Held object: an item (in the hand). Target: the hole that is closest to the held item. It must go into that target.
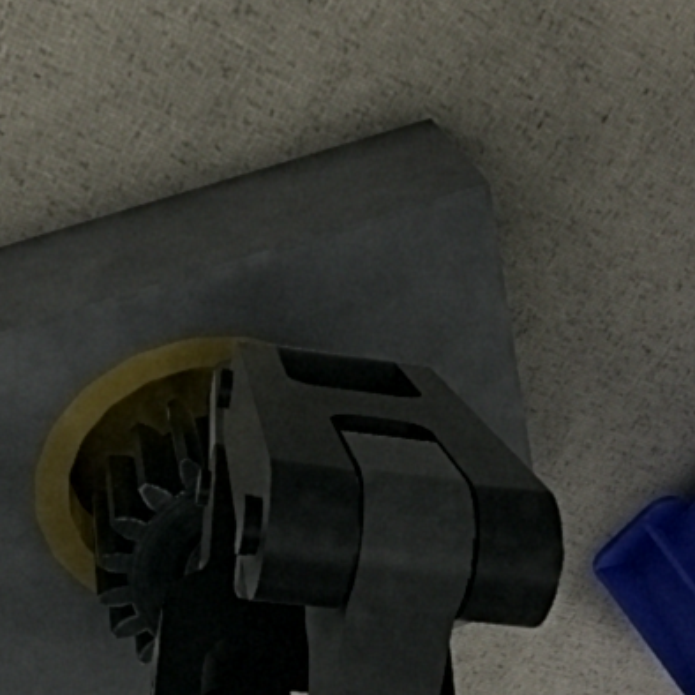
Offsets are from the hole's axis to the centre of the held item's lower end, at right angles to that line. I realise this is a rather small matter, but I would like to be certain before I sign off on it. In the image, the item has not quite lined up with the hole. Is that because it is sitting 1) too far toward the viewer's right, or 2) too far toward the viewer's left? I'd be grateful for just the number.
1
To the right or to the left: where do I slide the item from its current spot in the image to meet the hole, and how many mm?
To the left, 3 mm
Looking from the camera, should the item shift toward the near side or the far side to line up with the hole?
Near side
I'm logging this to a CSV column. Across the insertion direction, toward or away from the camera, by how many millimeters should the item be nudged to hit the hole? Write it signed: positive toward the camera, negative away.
3
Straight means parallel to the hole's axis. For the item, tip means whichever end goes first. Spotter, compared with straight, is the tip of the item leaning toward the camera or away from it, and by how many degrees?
Away from the camera, 4.0°
